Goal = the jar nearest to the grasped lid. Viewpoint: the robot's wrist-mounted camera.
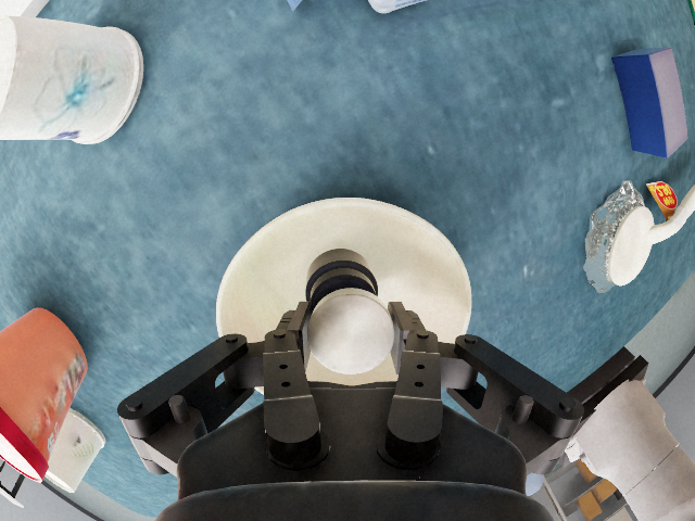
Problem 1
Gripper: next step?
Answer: Tilt the grasped lid's tail end 3° right and 16° farther from the camera, pivoting on its leading end. Shift the grasped lid 1 mm left and 6 mm closer to the camera. Then guide it straight on.
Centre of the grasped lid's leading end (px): [350, 327]
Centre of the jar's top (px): [344, 306]
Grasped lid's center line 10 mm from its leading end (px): [350, 334]
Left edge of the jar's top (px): [311, 312]
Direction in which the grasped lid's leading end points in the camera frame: [0.00, -0.14, 0.99]
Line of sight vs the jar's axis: 33°
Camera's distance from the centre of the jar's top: 15.4 cm
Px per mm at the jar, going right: 2.0
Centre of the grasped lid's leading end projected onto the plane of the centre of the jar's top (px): [348, 316]
